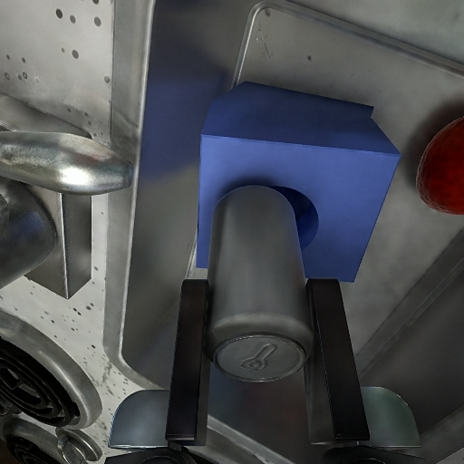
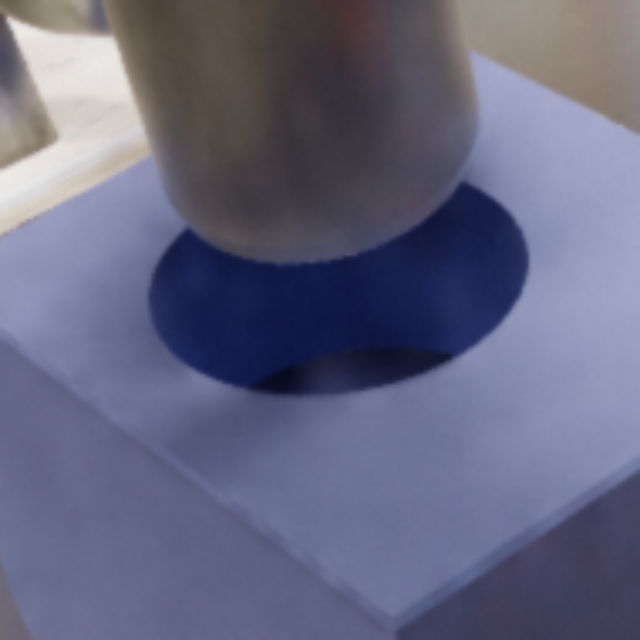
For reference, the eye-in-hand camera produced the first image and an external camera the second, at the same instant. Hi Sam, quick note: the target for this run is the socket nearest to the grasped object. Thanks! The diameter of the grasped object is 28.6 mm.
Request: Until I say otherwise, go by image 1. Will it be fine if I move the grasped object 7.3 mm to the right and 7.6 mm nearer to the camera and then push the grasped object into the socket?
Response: Not yet. That move goes the wrong way. Tilt the grasped object's back end 8° nearer to the camera, pivoting on its leading end. Shift the grasped object 7.3 mm to the right and 7.6 mm further from the camera. Then slide it straight in.
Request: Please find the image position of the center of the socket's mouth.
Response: (273, 225)
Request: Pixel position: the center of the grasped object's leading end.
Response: (253, 216)
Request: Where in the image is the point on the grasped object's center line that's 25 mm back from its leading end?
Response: (255, 269)
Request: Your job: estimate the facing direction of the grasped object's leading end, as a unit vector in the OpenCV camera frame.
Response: [0.02, -0.68, 0.74]
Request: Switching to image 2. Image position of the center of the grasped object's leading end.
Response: (323, 158)
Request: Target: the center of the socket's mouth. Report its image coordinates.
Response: (336, 274)
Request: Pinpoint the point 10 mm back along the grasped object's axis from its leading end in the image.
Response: (300, 69)
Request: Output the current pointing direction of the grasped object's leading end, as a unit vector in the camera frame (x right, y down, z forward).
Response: [0.23, 0.65, 0.72]
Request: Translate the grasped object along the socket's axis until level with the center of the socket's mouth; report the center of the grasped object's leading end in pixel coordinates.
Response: (330, 205)
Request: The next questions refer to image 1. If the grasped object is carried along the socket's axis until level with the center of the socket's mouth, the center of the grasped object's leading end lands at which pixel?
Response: (253, 208)
